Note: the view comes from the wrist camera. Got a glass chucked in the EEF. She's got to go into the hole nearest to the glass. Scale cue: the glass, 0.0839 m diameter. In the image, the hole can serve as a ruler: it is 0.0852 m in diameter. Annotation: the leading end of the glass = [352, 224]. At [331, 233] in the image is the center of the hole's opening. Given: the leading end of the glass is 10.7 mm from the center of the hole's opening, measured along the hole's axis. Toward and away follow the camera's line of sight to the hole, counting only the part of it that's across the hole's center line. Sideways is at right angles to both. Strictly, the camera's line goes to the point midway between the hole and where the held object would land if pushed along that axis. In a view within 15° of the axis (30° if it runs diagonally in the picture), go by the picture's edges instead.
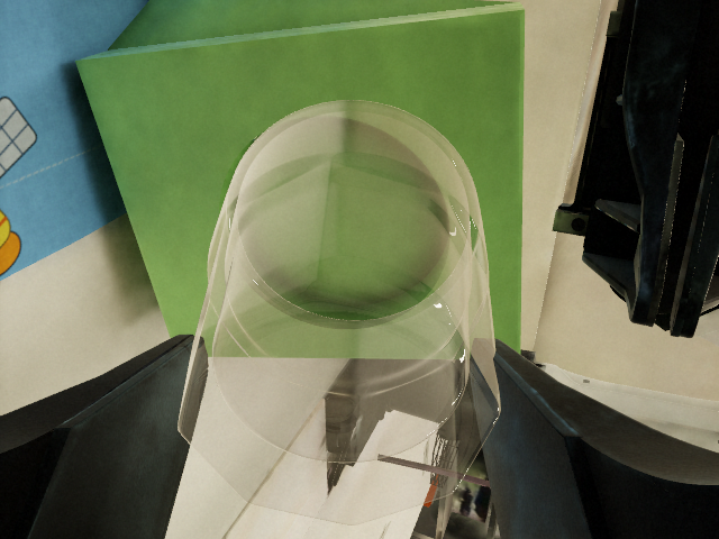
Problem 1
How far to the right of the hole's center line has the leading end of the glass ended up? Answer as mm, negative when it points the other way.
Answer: 5.5
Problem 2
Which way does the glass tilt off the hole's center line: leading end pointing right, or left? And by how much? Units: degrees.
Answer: Left, 8 degrees
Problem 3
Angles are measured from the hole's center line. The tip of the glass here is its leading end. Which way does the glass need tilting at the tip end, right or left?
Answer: Right
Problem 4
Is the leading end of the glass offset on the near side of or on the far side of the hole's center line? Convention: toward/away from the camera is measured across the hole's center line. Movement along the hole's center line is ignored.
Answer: Near side
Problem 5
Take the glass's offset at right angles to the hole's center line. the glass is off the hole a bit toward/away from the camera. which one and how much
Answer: toward, 12.3 mm
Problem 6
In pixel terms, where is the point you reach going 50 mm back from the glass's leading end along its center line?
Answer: [345, 308]
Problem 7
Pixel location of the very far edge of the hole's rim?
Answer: [293, 317]
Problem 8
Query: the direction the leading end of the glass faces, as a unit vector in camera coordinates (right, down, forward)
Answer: [0.03, -0.51, 0.86]
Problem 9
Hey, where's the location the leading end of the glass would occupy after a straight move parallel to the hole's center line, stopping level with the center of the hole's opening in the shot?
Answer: [358, 211]
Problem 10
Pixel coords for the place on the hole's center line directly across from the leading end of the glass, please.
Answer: [324, 246]
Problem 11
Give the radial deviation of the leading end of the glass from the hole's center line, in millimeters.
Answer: 13.5 mm
